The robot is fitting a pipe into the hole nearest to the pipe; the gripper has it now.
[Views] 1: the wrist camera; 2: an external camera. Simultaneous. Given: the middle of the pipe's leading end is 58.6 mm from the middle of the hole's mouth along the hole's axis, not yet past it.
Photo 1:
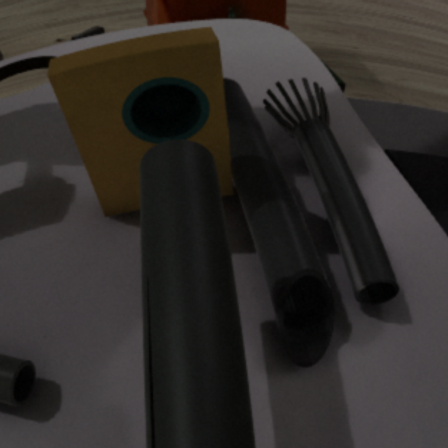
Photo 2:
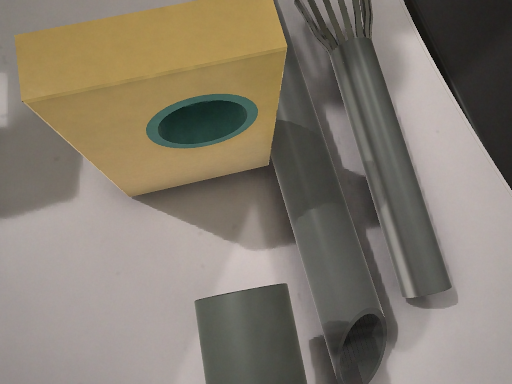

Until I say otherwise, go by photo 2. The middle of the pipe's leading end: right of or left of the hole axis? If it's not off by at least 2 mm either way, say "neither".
neither

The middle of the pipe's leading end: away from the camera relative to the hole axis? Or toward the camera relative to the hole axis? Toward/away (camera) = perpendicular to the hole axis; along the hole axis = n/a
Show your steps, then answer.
Photo 2: leading end at (241, 291), hole at (203, 124)
Photo 1: leading end at (177, 167), hole at (166, 111)
Let g be the gap along the axis, d the offset away from photo 2's camera, and s the offset to the right in photo 2
s ≈ -0.5 mm
In photo 2 it looks 49.6 mm out along the axis: 0.9 g + 0.43 d = 49.6
In photo 1 it looks 22.6 mm out along the axis: 0.5 g + 0.87 d + 0.02 s = 22.6
Solving: g = 58.9 mm, d = -7.8 mm
Answer: Toward
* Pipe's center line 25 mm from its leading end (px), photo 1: (181, 209)
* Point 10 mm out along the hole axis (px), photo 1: (168, 121)
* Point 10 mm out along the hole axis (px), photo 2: (209, 150)
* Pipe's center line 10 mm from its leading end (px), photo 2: (247, 327)
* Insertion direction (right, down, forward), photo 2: [-0.24, -0.94, 0.25]
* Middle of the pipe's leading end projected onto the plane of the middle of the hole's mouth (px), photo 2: (199, 114)
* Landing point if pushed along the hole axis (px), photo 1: (162, 99)
